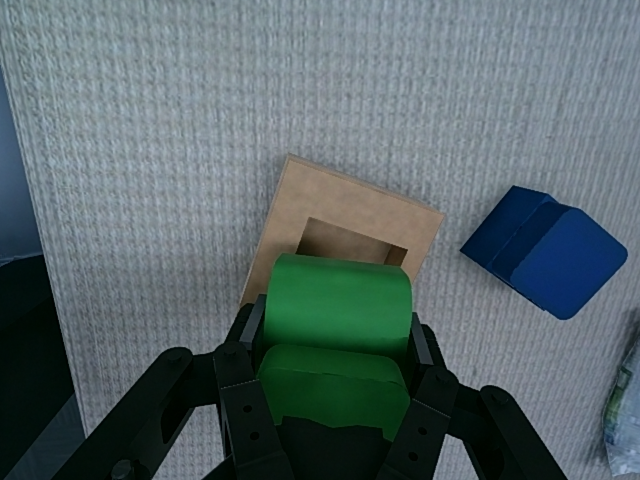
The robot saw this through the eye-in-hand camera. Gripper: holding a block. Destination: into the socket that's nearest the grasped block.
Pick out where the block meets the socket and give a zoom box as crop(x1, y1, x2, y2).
crop(160, 150, 450, 440)
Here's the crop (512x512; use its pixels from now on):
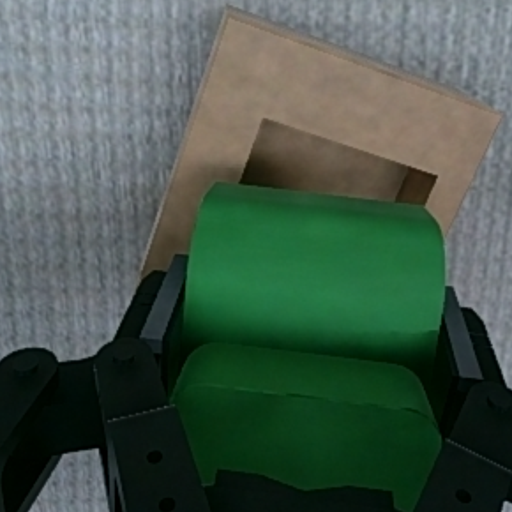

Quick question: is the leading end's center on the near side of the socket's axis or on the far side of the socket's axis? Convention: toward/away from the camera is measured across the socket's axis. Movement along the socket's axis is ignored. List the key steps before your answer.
Leading end at (307, 293), socket at (318, 231)
Gap along the axis ≈ 36.0 mm
Pushed straight in, it lands at (294, 242)
Its miss has a component of 3.8 px to the far side
Scale that way ≈ 2.51 px/mm
Offset = 3.8 / 2.51 = 1.5 mm
=> Far side

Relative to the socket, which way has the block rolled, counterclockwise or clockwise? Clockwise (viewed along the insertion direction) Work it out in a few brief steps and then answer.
Across its leading end, its midline runs from (205, 281) to (409, 305)
Matched to the socket, that would run from (210, 258) to (403, 328)
So it's rolled about 13° counterclockwise
=> Counterclockwise

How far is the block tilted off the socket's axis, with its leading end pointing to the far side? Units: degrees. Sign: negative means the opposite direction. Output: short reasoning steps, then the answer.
Leading end at (307, 293)
50 mm back along its center line: (307, 373)
If it were straight, that would be at (335, 405)
The difference has a component of 35.8 px to the near side
At about 3.67 px/mm, that's 35.8 / 3.67 = 9.8 mm
Its rear end leans asin(9.8 / 50) = 11° that way, so its leading end points to the far side
=> 11

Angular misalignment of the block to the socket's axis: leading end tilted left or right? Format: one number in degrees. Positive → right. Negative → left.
4

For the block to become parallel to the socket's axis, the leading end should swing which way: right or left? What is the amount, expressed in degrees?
Left, 4 deg

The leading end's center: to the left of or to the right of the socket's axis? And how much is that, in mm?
Left, 9.7 mm

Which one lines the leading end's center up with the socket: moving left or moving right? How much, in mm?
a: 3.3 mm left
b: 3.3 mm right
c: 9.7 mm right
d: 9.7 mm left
c

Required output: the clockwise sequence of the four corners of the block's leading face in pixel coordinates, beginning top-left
(215, 181), (424, 205), (395, 401), (196, 376)

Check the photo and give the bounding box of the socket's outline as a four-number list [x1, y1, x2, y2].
[201, 117, 438, 330]

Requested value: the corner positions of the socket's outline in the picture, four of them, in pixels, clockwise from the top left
(262, 117), (438, 175), (368, 330), (201, 285)

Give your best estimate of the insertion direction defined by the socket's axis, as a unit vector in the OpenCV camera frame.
[-0.09, -0.30, 0.95]

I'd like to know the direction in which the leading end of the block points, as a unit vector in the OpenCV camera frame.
[0.04, -0.14, 0.99]
